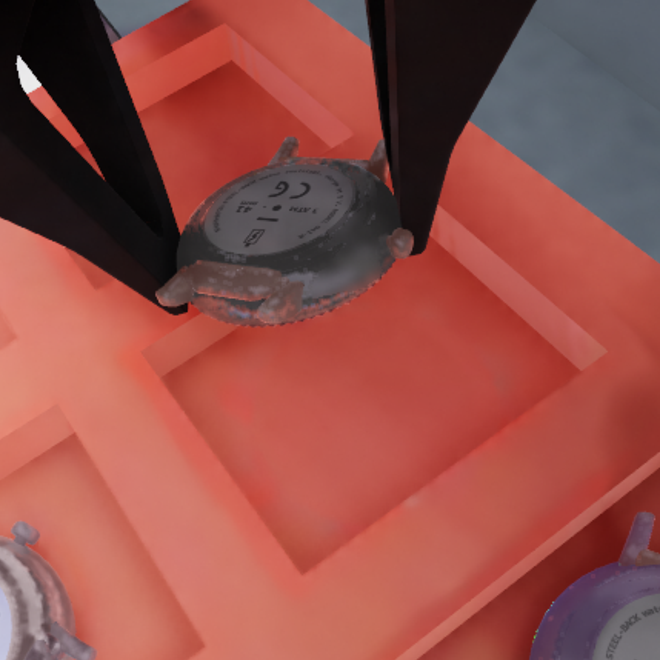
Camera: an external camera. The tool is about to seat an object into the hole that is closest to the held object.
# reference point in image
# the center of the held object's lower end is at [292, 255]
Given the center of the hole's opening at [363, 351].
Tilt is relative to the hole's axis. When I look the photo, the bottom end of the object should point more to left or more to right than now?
left

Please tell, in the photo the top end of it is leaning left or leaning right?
left

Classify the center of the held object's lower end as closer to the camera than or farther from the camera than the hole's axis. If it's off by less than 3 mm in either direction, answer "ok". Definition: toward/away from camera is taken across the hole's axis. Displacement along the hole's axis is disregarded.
farther

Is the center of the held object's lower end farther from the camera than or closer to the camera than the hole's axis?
farther

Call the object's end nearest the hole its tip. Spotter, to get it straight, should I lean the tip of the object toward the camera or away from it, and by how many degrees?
Away from the camera, 15°

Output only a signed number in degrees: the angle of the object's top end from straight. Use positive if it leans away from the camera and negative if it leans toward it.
15
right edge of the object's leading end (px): [404, 229]
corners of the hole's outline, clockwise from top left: [136, 351], [410, 180], [611, 351], [302, 577]
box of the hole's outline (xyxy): [136, 180, 611, 577]
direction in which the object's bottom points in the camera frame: [0.26, 0.71, 0.66]
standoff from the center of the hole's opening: 10 mm
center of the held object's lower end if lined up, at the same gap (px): [362, 320]
